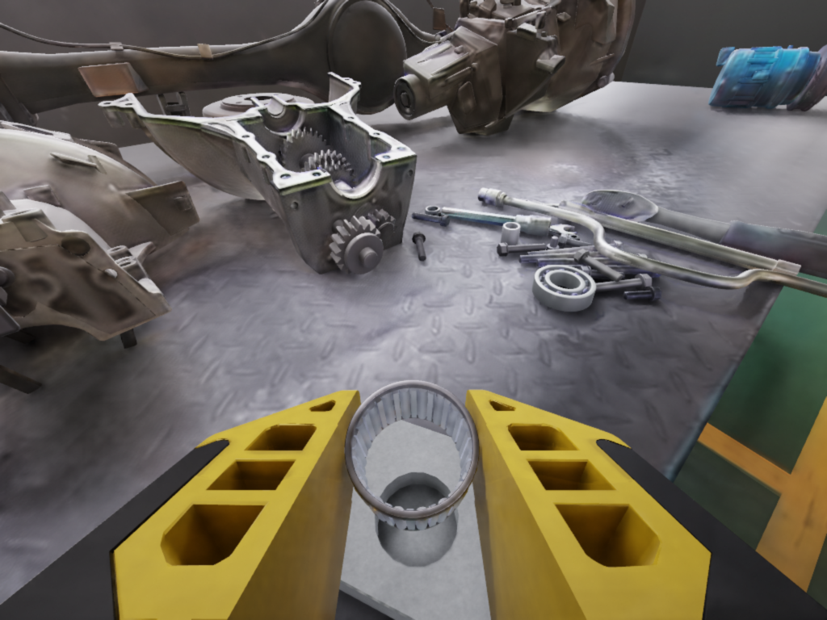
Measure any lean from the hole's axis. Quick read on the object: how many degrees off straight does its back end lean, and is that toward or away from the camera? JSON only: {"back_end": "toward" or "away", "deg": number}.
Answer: {"back_end": "toward", "deg": 10}
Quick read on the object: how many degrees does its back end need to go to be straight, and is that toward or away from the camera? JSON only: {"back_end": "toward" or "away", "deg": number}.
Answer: {"back_end": "away", "deg": 10}
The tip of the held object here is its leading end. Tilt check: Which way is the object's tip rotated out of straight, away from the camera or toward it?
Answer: The tip is rotated 10° away from the camera.
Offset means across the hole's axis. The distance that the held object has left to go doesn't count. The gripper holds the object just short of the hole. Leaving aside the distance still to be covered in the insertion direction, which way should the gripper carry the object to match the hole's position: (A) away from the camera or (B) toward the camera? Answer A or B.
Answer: A
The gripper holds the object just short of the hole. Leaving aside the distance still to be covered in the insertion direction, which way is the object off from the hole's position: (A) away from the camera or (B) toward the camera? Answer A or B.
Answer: B
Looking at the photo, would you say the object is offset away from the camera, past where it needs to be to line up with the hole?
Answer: No
